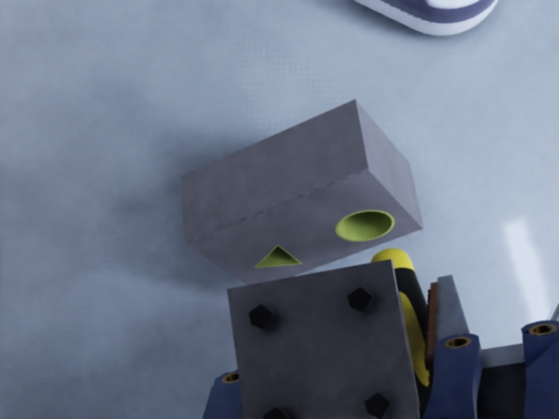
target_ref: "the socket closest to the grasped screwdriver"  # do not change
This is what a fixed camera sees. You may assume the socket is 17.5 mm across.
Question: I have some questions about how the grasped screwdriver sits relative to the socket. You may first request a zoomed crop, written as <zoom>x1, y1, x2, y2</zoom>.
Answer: <zoom>280, 199, 500, 419</zoom>
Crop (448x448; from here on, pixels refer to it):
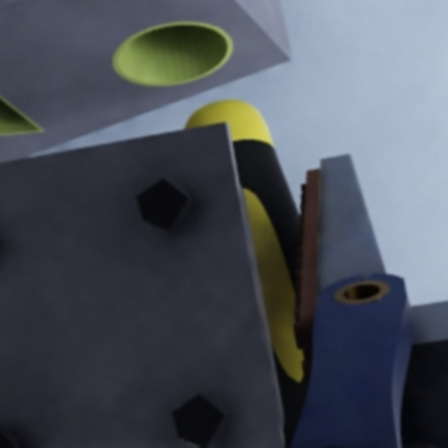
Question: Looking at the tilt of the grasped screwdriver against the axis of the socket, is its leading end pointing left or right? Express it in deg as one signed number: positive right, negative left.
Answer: -4
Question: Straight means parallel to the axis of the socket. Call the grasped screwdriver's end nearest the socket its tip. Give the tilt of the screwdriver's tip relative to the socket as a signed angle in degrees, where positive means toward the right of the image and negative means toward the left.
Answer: -4°
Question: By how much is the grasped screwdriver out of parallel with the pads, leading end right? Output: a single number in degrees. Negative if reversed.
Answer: -7
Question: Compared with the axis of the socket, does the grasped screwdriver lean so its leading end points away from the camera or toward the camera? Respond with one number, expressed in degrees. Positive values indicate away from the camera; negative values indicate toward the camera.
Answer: 1
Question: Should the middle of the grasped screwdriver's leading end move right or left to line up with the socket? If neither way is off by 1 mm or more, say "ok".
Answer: left
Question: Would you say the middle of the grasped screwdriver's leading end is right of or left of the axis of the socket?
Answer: right
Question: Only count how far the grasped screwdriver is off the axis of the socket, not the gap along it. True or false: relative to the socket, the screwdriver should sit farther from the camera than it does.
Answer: False
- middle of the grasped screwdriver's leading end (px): (218, 112)
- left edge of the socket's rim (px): (118, 64)
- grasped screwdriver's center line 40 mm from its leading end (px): (282, 344)
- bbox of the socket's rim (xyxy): [117, 24, 227, 83]
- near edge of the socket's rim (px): (167, 26)
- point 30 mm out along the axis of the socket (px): (203, 225)
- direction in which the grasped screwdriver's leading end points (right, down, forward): [-0.16, -0.81, 0.56]
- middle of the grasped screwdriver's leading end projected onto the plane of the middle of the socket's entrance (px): (209, 63)
